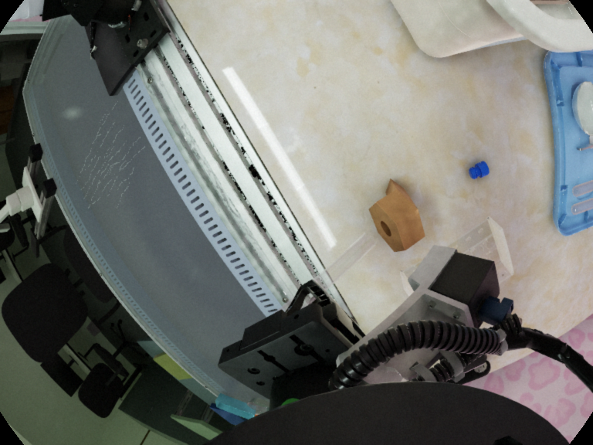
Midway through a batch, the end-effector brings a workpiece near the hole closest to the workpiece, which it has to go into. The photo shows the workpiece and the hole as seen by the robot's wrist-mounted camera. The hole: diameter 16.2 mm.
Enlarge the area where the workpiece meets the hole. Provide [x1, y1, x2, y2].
[300, 180, 420, 300]
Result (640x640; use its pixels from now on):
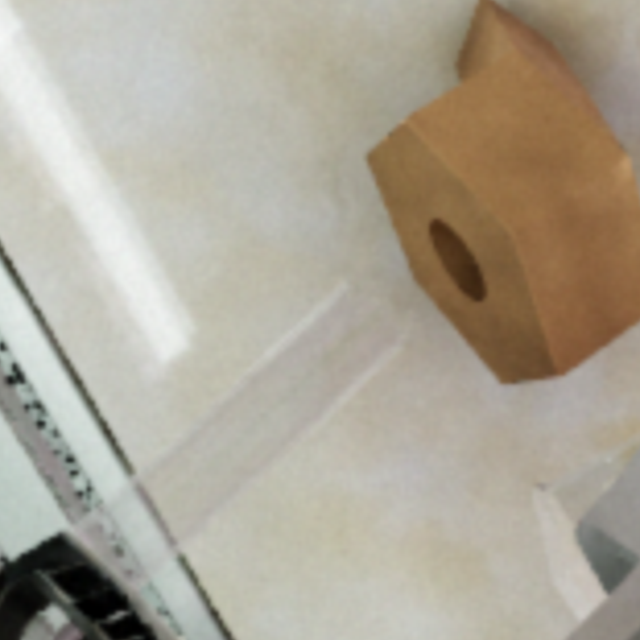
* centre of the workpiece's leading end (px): (373,314)
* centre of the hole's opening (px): (457,260)
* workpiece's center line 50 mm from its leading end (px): (154,516)
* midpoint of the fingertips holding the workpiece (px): (69,588)
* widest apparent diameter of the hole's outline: 95 px
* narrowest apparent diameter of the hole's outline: 31 px
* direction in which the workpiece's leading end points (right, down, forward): [0.75, -0.65, 0.08]
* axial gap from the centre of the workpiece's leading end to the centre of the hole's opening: 16.8 mm
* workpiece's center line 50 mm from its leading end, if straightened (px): (120,469)
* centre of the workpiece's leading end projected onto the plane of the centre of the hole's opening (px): (451,263)
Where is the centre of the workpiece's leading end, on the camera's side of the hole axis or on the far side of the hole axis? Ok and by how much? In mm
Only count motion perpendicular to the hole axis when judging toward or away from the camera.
far side, 3.3 mm
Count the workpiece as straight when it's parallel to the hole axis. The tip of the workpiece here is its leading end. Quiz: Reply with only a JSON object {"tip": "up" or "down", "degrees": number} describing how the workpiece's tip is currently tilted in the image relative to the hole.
{"tip": "up", "degrees": 11}
